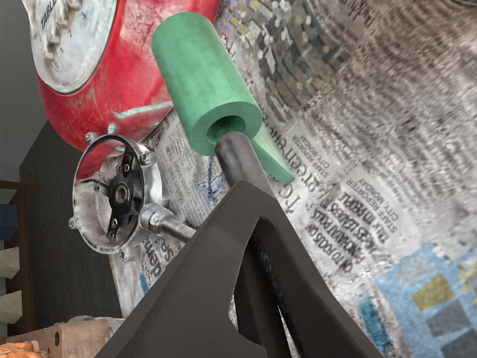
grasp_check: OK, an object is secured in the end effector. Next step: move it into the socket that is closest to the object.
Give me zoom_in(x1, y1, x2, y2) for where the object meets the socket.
zoom_in(170, 80, 280, 190)
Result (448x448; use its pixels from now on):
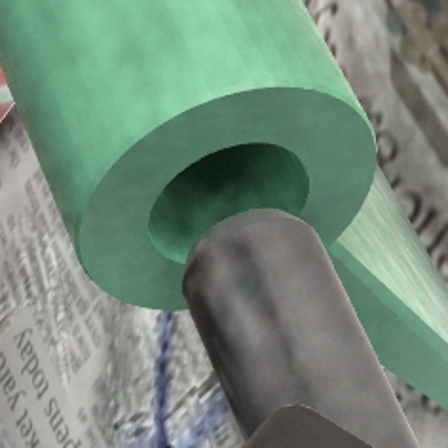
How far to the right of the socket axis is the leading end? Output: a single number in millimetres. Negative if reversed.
-0.6
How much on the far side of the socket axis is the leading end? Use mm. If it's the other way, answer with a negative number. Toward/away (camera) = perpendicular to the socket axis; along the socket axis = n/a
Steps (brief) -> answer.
Leading end at x=242, y=245, socket at x=231, y=206
Gap along the axis ≈ 6.0 mm
Pushed straight in, it lands at x=218, y=195
Its miss has a component of 15.1 px nearer to the camera
Scale that way ≈ 7.02 px/mm
Offset = 15.1 / 7.02 = 2.2 mm
Final answer: -2.2
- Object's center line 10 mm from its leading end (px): x=284, y=339
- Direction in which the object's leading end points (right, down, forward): [-0.36, -0.82, 0.45]
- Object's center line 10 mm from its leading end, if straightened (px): x=285, y=334
